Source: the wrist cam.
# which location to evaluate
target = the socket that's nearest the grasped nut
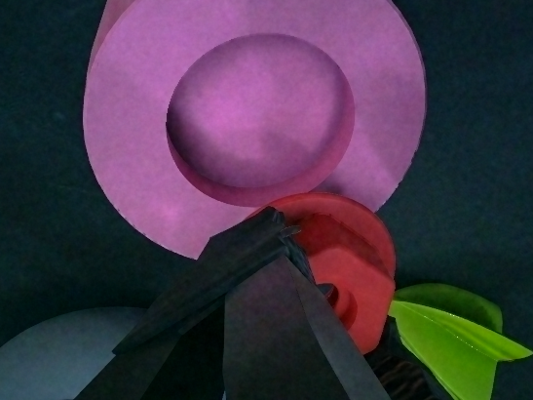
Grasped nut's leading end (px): (304, 273)
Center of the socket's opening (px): (262, 125)
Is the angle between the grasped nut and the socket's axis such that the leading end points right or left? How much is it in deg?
Left, 2 degrees
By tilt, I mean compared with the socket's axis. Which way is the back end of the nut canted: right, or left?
It's canted right.
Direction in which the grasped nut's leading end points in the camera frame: [-0.20, -0.42, 0.88]
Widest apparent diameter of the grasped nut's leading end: 187 px
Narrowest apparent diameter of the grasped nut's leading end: 152 px
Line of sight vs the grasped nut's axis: 36 degrees
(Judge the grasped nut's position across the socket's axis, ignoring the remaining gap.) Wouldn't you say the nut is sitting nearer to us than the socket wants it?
No
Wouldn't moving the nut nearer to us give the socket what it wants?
Yes
